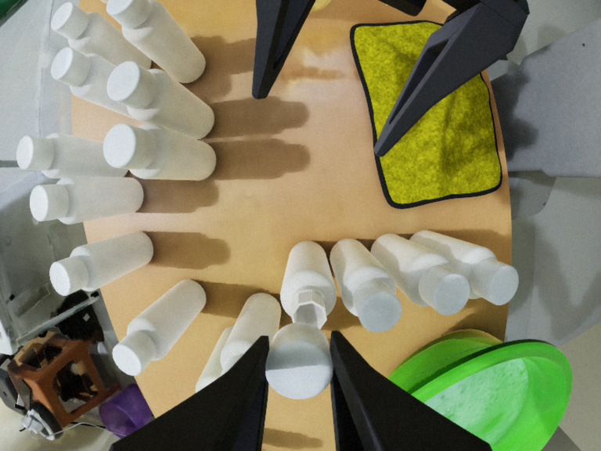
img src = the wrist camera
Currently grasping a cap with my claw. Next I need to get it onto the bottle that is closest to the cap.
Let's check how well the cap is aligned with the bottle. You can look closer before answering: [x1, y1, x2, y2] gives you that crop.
[240, 280, 400, 440]
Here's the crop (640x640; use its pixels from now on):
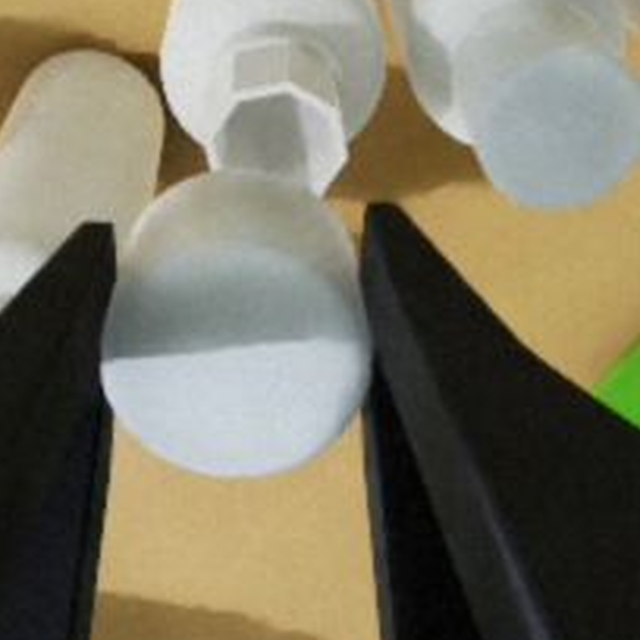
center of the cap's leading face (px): (239, 276)
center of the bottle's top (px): (275, 147)
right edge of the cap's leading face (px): (356, 275)
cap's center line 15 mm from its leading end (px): (236, 333)
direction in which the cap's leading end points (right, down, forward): [0.01, 0.04, 1.00]
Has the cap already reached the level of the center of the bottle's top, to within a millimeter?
no
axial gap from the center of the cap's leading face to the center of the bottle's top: 35.6 mm
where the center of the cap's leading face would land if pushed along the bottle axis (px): (244, 136)
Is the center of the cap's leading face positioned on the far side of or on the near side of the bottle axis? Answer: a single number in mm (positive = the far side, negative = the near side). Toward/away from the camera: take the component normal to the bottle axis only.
-1.7
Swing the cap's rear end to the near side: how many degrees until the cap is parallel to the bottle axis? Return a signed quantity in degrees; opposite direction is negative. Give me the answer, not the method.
-10
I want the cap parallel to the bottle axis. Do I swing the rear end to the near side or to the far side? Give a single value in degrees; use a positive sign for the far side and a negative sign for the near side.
10
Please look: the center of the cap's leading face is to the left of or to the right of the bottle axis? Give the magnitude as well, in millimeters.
4.2 mm left
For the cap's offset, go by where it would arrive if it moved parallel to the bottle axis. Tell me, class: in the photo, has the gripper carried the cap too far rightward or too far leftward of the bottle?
It has carried it too far leftward.
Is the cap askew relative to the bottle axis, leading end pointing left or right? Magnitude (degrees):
0°
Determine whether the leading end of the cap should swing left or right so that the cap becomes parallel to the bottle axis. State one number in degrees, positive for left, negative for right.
0
